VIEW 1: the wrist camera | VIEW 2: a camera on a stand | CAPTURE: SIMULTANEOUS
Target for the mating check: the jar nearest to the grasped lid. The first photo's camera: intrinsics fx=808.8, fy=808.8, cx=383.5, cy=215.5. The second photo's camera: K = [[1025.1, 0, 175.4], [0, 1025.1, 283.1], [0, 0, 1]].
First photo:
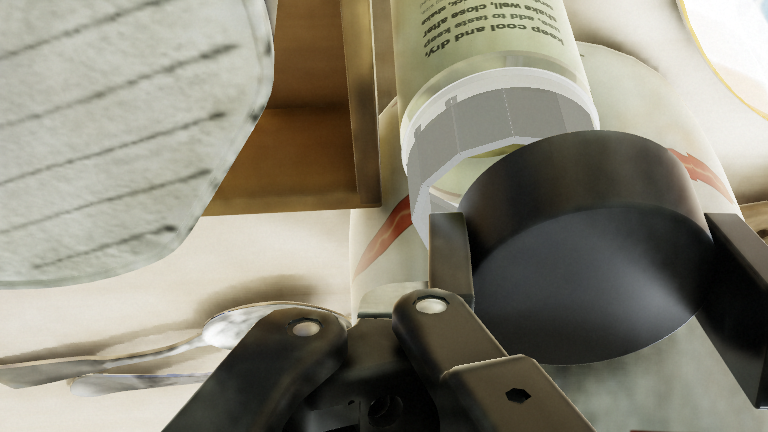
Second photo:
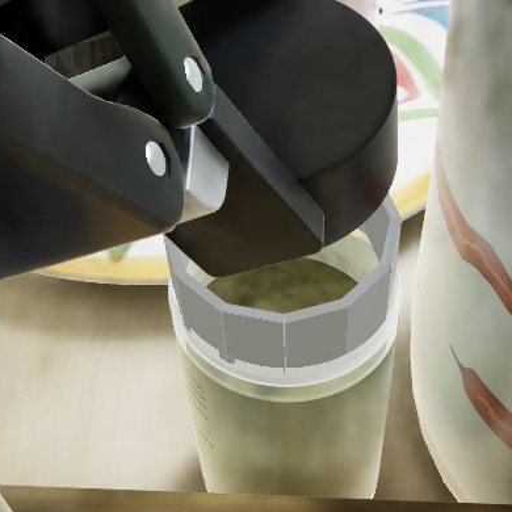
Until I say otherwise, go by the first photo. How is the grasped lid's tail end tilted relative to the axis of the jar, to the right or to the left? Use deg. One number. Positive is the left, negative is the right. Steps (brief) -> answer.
Leading end at (570, 221)
20 mm back along its center line: (589, 295)
If it were straight, that would be at (589, 298)
The difference has a component of 0.3 px to the left
At about 5.33 px/mm, that's 0.3 / 5.33 = 0.1 mm
Its tail end leans asin(0.1 / 20) = 0° that way
Answer: 0
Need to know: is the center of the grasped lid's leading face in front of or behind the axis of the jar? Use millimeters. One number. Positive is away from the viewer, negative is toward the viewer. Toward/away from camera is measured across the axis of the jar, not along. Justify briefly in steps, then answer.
The first photo: leading end at (570, 221), jar at (513, 211)
The second photo: leading end at (261, 154), jar at (280, 222)
Let g be the gap along the axis, d the offset away from the first photo's camera, and s the offset to the right in the first photo
s ≈ 11.3 mm
In the first photo it looks 4.2 mm out along the axis: 0.75 g + 0.66 d - 0.03 s = 4.2
In the second photo it looks -2.9 mm across the axis (right is positive): 0.99 d - 0.17 s = -2.9
Solving: g = 6.9 mm, d = -1.0 mm
Answer: -1.0
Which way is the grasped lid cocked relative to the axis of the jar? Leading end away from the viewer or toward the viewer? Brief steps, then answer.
If it were straight, the grasped lid would be seen about 50° from end-on
It's seen about 47° from end-on
Its tail end leans 50 - 47 = 3° toward the viewer, so its leading end points away from the viewer
Answer: Away
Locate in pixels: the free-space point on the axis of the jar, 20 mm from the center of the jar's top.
(527, 284)
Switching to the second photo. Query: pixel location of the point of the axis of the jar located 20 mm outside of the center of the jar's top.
(277, 149)
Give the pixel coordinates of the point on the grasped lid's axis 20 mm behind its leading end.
(250, 77)
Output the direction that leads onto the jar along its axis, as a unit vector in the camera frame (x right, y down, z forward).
[0.11, 0.57, 0.81]
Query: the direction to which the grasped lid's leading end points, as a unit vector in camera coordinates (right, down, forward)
[0.16, 0.56, 0.81]
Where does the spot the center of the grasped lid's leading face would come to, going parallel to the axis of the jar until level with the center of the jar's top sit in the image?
(263, 178)
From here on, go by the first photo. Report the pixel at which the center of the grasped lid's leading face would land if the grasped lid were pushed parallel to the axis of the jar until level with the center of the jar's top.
(564, 197)
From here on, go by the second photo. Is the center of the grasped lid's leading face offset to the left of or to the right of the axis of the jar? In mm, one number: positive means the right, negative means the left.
-2.8
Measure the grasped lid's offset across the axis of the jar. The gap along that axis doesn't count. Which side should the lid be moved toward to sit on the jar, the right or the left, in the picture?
right
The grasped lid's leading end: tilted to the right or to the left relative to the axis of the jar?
Right
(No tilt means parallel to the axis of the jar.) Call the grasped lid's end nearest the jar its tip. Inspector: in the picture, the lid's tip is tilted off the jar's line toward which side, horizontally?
Right
